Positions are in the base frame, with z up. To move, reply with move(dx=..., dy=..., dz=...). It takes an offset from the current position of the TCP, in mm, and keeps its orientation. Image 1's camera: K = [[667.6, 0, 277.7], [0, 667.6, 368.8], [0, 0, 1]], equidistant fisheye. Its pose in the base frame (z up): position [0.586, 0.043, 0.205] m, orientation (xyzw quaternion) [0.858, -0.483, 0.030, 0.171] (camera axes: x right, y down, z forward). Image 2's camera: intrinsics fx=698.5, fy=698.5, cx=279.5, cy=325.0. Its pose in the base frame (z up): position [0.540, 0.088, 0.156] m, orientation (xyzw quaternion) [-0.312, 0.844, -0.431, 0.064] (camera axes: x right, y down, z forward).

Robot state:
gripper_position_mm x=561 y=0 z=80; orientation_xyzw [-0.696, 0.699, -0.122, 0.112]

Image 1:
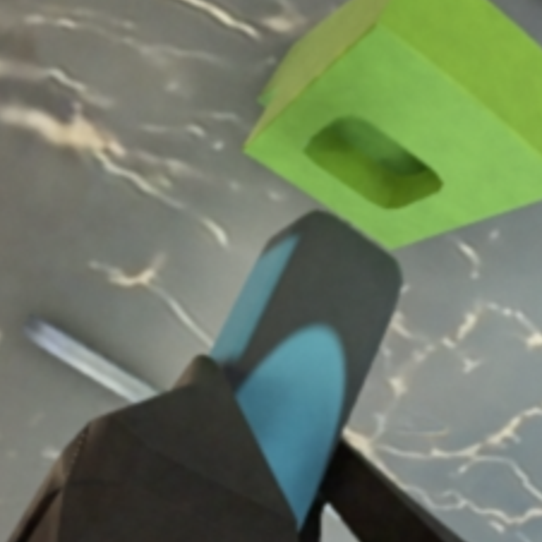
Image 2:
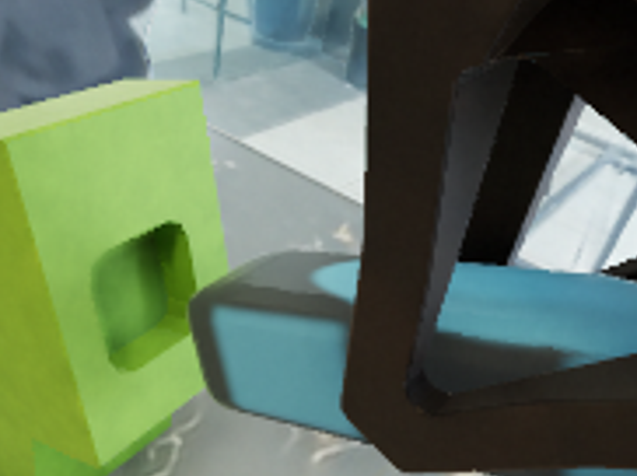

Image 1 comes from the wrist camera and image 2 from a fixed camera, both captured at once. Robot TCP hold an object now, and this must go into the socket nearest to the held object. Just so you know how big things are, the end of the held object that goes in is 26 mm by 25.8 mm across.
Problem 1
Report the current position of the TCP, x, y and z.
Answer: x=561 y=0 z=80
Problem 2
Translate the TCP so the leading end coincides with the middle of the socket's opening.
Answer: move(dx=18, dy=3, dz=-2)
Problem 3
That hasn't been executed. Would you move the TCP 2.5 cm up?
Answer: move(dx=0, dy=0, dz=25)
